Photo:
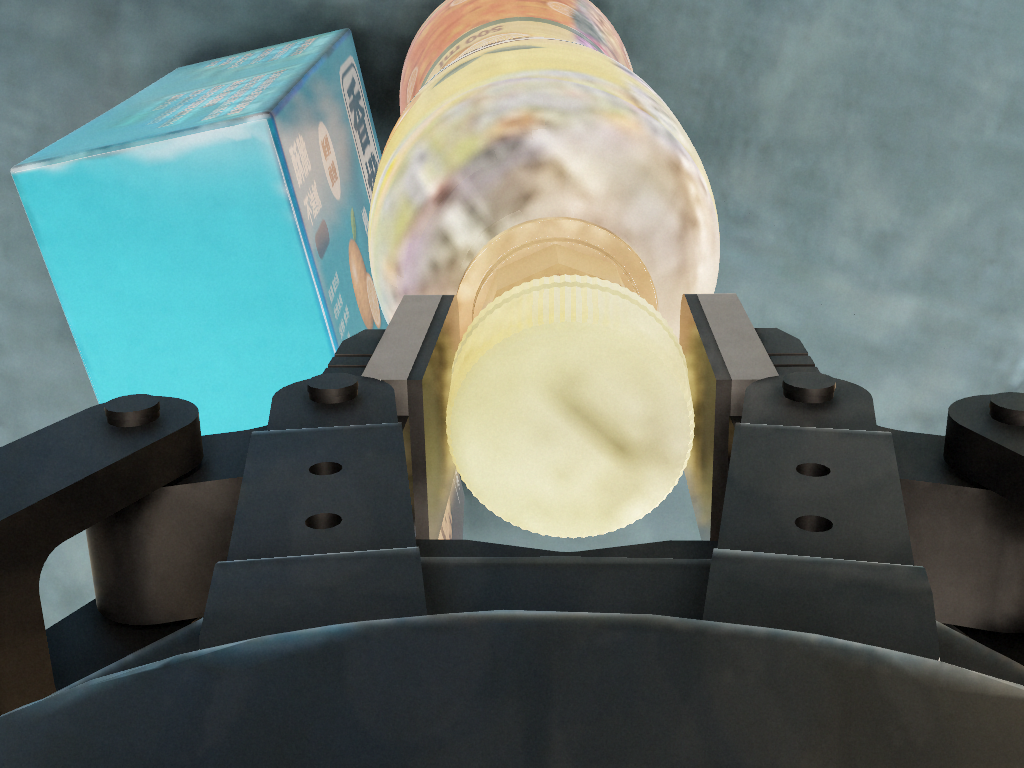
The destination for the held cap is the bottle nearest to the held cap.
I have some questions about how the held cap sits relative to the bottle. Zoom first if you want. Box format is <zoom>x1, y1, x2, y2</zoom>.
<zoom>300, 190, 690, 580</zoom>
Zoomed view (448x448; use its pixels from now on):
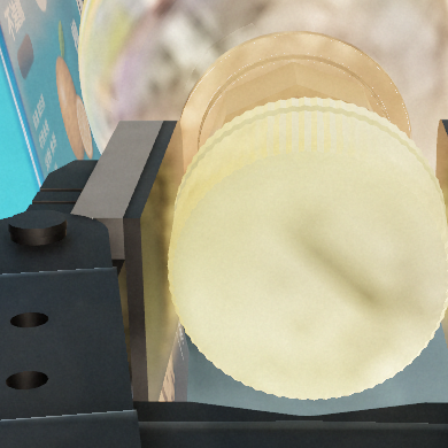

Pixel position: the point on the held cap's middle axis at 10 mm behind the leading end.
(308, 263)

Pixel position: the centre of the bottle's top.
(299, 179)

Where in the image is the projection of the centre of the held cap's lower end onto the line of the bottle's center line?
(307, 247)

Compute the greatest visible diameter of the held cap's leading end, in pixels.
272

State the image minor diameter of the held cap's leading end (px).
248

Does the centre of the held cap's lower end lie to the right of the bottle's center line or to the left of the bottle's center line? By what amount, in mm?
0.5 mm right

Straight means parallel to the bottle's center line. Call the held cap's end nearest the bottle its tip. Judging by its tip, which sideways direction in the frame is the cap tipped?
Right

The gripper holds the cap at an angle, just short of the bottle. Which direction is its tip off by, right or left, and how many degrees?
Right, 4 degrees

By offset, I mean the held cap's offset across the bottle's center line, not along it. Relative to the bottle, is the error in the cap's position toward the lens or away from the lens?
Toward the lens

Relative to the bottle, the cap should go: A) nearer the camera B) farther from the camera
B

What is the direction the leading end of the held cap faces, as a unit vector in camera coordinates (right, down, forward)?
[0.05, -0.40, 0.91]

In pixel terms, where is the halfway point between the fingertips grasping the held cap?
(309, 220)

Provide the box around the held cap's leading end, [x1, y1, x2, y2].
[173, 96, 445, 345]

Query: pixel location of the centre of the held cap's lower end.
(309, 225)

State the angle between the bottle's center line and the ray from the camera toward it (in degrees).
21

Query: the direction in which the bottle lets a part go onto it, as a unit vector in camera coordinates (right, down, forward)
[-0.01, -0.38, 0.92]

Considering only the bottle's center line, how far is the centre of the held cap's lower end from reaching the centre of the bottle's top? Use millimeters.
21.9 mm
